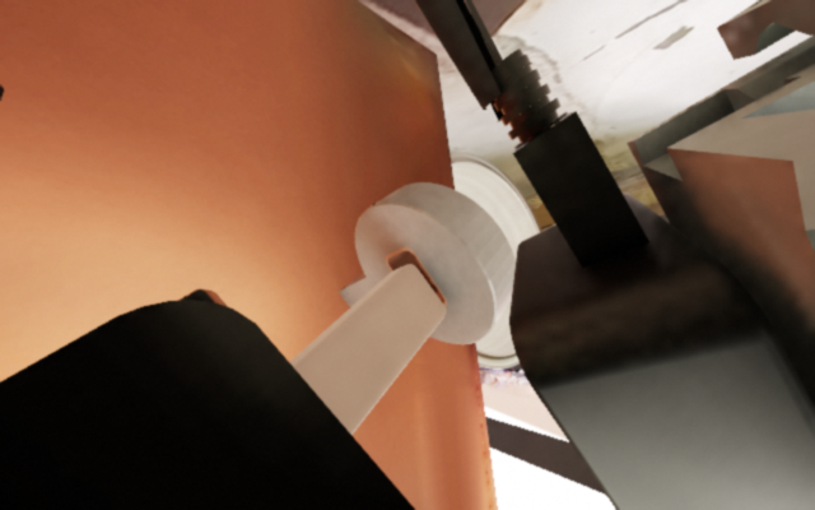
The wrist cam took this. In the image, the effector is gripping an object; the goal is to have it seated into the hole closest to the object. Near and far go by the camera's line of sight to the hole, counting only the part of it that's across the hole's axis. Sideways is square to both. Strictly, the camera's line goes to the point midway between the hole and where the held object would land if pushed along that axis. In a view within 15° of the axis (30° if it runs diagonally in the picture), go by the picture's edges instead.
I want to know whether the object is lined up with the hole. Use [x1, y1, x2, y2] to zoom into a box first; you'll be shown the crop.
[270, 180, 530, 440]
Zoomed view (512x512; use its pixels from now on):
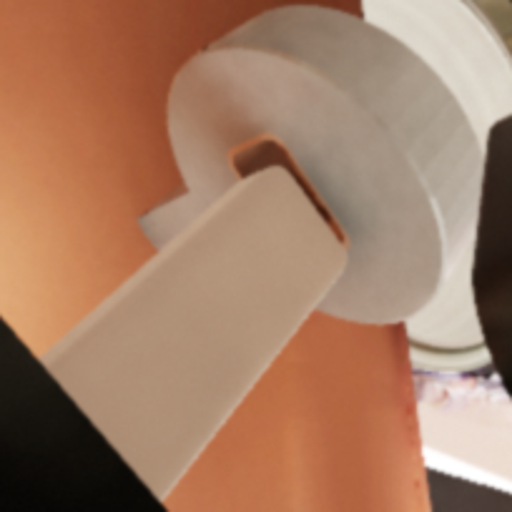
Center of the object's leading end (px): (297,215)
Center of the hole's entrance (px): (285,199)
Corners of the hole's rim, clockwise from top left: (226,157), (275,135), (351,245), (294,253)
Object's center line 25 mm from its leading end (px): (226,290)
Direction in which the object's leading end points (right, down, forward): [0.60, -0.53, 0.60]
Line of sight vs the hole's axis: 56°
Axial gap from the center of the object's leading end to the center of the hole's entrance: 2 mm
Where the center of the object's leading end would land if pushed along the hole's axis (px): (303,209)
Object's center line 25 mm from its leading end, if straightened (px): (226,290)
